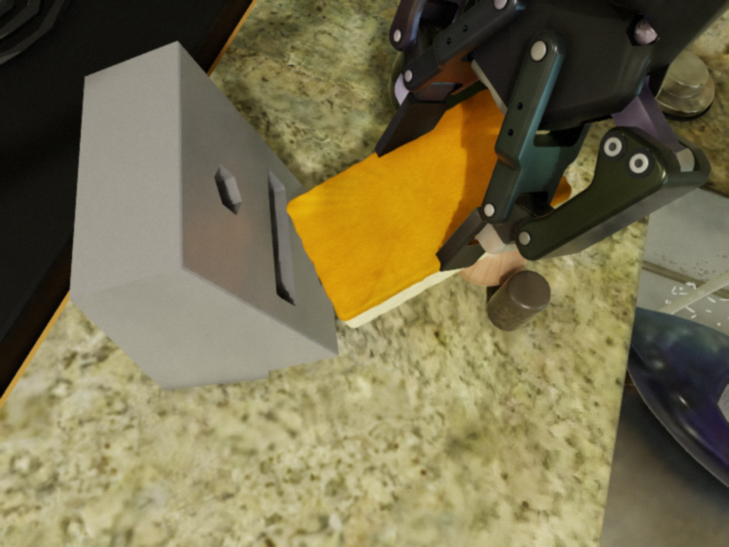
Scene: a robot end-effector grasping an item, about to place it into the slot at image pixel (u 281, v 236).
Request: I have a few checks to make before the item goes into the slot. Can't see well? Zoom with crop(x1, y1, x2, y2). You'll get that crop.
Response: crop(190, 70, 590, 470)
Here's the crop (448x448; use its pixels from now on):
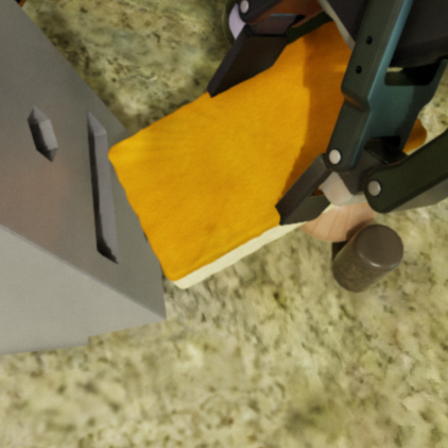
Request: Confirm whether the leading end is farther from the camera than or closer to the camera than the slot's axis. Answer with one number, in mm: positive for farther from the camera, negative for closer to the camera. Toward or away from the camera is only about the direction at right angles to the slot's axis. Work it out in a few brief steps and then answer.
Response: Leading end at (140, 220), slot at (102, 185)
Gap along the axis ≈ 19.8 mm
Pushed straight in, it lands at (98, 231)
Its miss has a component of 16.1 px closer to the camera
Scale that way ≈ 0.82 px/mm
Offset = 16.1 / 0.82 = 19.6 mm
Answer: -19.6
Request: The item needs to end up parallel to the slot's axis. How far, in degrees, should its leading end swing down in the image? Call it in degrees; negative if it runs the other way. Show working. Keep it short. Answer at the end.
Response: Leading end at (140, 220)
50 mm back along its center line: (242, 162)
If it were straight, that would be at (253, 190)
The difference has a component of 29.7 px up in the image
At about 2.42 px/mm, that's 29.7 / 2.42 = 12.3 mm
Its tail end leans asin(12.3 / 50) = 14° that way, so its leading end points down in the image
Answer: -14
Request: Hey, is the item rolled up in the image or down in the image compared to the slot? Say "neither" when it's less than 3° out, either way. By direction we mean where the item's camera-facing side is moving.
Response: neither
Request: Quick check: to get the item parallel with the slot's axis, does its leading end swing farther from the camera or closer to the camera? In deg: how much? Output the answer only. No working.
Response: 11° farther
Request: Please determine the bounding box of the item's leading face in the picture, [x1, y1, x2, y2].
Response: [106, 156, 174, 287]
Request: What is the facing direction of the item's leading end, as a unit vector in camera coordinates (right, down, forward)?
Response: [-0.87, 0.49, 0.06]
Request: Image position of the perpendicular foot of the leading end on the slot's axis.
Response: (141, 174)
